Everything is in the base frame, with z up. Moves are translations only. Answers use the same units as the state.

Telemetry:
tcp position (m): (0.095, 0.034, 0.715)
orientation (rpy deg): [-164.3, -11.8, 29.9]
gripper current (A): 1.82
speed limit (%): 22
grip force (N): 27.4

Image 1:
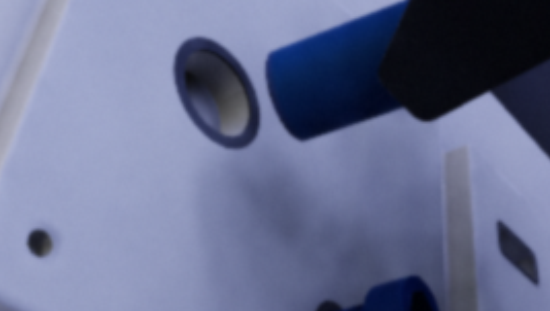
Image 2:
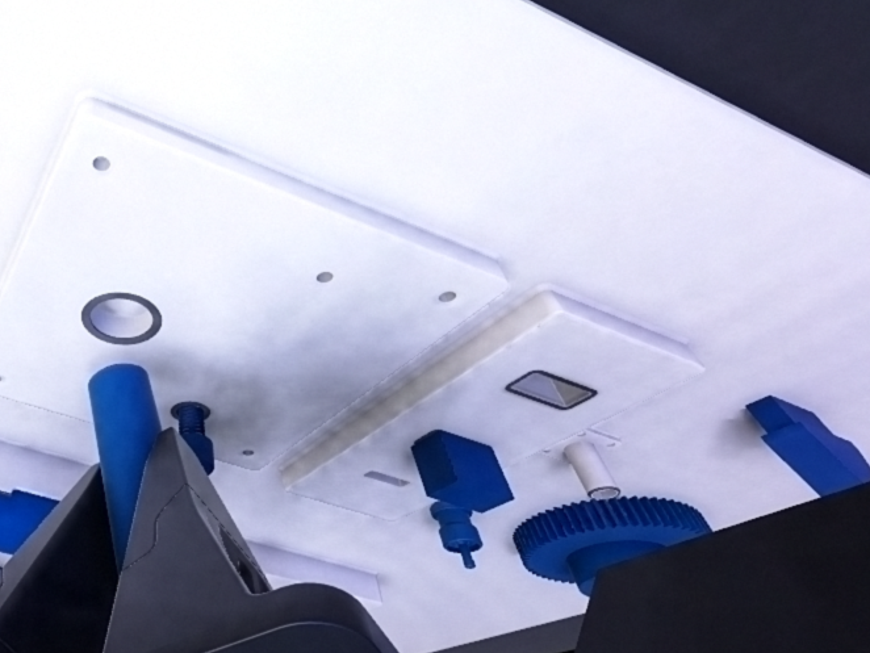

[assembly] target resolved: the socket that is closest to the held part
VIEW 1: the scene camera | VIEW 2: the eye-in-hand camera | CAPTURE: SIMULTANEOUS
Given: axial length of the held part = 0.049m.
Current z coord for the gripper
0.715 m
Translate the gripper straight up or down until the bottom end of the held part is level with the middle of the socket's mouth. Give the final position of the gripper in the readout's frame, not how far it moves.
(0.095, 0.034, 0.700)
